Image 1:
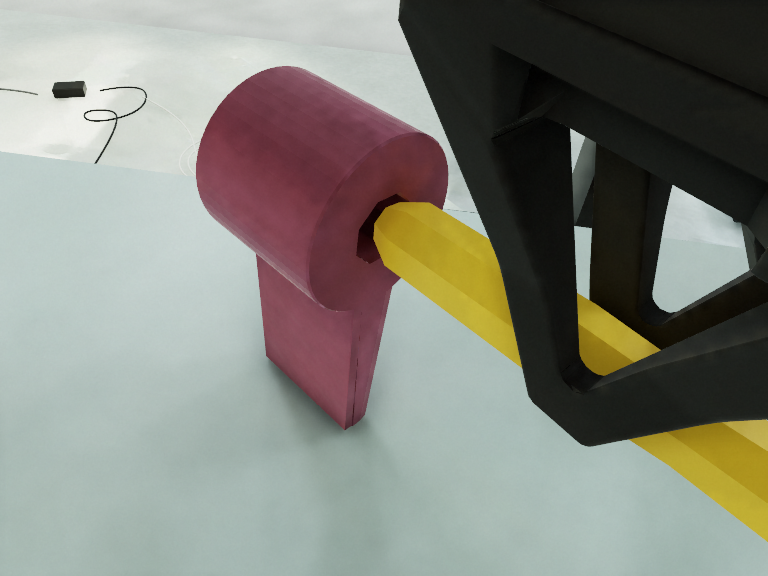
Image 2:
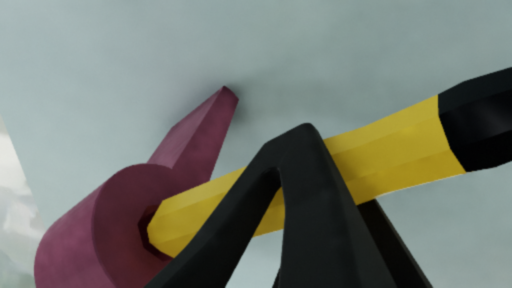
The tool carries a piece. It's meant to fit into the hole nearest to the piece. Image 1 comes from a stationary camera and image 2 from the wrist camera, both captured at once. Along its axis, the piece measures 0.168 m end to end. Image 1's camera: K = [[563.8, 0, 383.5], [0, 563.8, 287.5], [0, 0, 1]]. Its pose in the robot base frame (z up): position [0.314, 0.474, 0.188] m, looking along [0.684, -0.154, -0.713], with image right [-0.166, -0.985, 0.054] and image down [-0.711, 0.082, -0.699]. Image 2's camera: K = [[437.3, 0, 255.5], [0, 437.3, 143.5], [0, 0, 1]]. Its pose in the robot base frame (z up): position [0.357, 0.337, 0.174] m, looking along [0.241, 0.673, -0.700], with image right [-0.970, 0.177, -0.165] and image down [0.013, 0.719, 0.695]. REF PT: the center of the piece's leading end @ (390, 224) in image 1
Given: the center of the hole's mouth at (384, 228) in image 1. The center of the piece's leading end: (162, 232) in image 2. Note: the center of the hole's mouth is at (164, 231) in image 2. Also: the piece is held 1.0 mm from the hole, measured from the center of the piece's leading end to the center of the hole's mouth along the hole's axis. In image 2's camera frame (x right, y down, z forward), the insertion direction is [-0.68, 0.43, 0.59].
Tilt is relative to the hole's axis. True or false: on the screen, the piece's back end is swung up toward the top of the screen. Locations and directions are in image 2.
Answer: False
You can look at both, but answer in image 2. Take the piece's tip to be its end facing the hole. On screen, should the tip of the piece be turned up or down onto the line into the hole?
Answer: down
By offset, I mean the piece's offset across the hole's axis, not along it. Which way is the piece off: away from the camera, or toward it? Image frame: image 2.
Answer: toward
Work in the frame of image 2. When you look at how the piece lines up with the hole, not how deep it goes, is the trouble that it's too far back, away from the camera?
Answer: No
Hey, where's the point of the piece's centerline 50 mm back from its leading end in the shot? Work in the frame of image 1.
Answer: (556, 336)
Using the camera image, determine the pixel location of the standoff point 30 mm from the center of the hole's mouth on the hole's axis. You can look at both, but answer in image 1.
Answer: (479, 292)
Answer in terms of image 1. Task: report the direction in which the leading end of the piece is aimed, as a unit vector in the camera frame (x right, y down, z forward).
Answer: [-0.65, -0.51, 0.56]
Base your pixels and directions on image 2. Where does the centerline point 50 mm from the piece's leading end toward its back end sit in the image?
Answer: (277, 193)
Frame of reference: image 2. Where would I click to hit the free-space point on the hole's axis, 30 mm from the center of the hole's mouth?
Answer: (222, 199)
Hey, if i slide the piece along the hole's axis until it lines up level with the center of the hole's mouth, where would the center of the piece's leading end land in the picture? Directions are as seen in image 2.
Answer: (160, 233)
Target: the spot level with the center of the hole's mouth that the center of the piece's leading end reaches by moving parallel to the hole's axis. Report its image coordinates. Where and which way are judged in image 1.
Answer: (388, 222)
